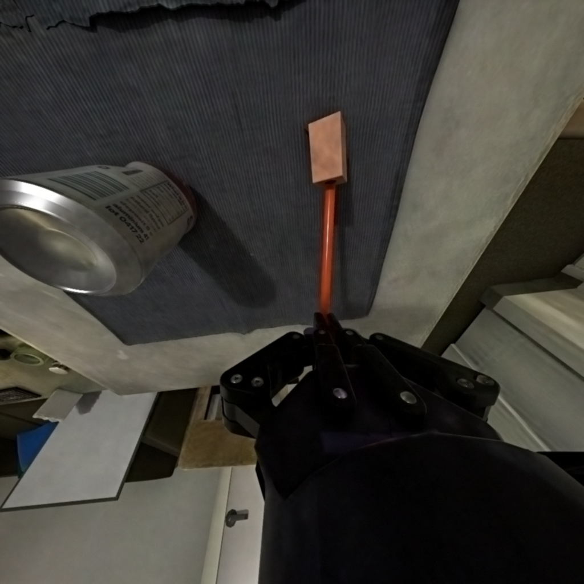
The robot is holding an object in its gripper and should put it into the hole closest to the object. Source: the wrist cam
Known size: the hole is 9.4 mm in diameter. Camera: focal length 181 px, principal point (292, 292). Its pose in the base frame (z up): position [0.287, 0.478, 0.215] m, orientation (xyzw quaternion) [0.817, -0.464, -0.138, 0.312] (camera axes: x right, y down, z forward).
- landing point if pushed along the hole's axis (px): (330, 184)
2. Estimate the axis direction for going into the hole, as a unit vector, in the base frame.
[0.72, 0.55, -0.42]
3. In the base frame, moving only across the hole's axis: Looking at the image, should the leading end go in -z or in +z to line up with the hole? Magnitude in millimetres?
Hard to tell from this view: somewhere between 1 mm +z and 11 mm +z. I'd look again from closer, or from another side.
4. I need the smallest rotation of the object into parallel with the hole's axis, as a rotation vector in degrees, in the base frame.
[8, -5, 7]
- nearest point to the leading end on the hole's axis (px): (330, 184)
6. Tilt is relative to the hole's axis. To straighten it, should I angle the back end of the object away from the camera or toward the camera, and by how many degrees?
Away from the camera, 10 degrees
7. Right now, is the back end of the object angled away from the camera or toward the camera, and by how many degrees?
Toward the camera, 10 degrees
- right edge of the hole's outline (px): (336, 181)
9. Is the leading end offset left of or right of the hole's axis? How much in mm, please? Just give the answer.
0 mm
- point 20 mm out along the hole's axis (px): (331, 209)
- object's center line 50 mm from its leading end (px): (327, 246)
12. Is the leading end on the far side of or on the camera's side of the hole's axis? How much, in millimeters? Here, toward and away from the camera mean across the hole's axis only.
Unclear from this view: probably between 3 mm to the far side and 15 mm to the far side. I'd look again from closer, or from another side.
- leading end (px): (330, 186)
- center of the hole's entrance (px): (330, 182)
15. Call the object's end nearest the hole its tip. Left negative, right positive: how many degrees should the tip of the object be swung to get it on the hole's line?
-6°
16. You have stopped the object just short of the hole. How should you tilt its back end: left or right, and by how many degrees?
Right, 6°
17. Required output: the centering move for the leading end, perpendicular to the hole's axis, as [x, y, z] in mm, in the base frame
[1.5, 3.0, 6.5]
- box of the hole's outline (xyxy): [324, 180, 336, 184]
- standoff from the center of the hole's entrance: 1 mm
